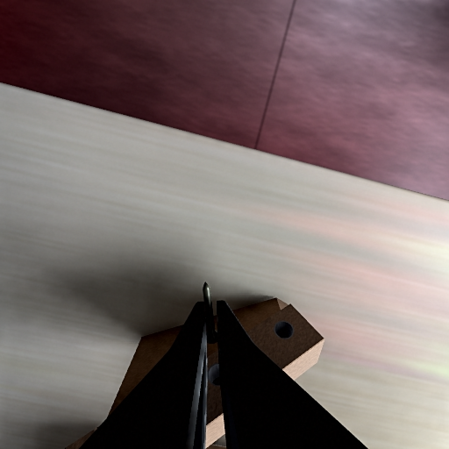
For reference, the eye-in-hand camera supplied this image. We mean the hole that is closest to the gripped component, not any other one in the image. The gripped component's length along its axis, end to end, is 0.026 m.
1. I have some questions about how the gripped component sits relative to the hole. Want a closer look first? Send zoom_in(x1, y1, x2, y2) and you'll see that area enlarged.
zoom_in(160, 260, 310, 410)
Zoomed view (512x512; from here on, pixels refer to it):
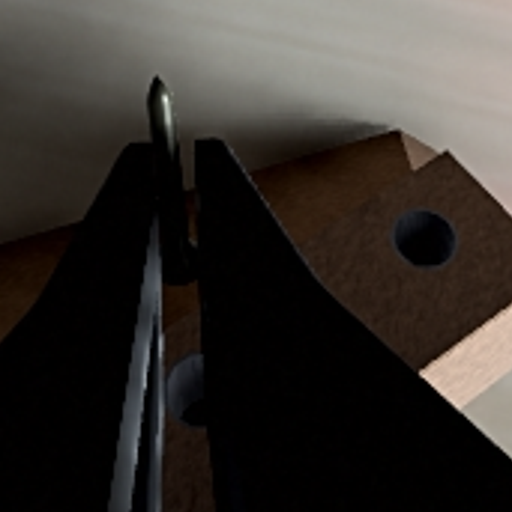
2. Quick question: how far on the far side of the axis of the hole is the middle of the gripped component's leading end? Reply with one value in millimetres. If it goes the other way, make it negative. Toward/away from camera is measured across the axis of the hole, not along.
0
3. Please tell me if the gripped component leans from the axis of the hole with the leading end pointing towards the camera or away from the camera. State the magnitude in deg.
towards, 16 deg
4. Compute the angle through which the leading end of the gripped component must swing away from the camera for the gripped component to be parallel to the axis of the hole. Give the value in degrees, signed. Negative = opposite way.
+16
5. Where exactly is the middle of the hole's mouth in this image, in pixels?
[199, 389]
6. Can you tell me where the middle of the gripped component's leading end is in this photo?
[180, 264]
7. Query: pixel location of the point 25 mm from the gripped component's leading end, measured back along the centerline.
[156, 78]
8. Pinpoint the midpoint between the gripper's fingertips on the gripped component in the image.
[176, 184]
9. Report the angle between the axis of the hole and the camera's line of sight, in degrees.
23 deg
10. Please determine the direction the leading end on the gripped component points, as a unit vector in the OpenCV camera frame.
[0.08, 0.91, 0.41]
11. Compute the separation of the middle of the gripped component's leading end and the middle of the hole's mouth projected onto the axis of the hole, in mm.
32 mm
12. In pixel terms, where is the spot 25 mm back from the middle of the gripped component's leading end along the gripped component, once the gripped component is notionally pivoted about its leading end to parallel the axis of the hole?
[157, 130]
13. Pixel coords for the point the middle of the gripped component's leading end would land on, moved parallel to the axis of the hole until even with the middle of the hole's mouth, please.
[201, 389]
